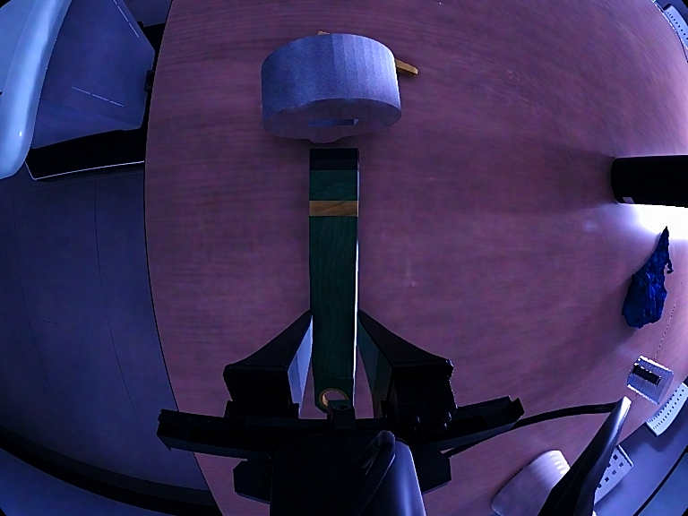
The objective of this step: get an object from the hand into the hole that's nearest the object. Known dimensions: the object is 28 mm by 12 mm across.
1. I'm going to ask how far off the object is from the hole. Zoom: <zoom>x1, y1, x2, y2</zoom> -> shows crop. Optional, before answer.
<zoom>210, 70, 470, 330</zoom>
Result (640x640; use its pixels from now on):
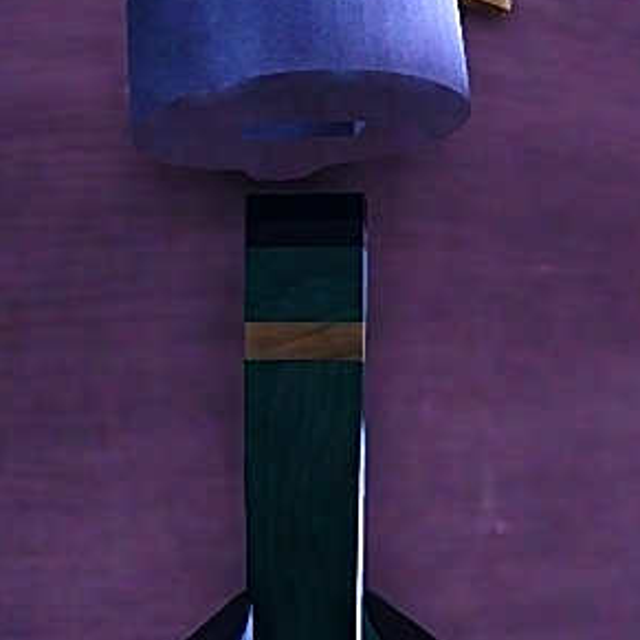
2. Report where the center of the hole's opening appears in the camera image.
(302, 131)
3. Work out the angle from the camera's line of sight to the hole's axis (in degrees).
74°
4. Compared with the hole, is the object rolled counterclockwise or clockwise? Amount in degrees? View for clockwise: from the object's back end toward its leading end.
Counterclockwise, 16°
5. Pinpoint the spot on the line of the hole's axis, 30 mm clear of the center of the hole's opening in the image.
(313, 250)
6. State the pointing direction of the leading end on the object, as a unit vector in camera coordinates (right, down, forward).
[0.01, -0.98, -0.19]
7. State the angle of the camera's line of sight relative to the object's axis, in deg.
80°
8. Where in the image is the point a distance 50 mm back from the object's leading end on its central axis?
(305, 402)
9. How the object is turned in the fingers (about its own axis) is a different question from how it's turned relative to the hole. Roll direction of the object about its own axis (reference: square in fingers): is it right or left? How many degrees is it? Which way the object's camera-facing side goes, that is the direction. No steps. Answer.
Left, 11°
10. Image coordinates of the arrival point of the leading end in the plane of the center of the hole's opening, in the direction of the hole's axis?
(301, 131)
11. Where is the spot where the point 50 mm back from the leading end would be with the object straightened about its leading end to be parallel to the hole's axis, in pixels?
(325, 402)
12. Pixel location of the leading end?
(307, 196)
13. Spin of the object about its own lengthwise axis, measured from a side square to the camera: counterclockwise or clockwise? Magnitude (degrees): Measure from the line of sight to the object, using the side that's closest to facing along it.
Counterclockwise, 9°
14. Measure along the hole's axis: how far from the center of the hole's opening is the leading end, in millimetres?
16.6 mm
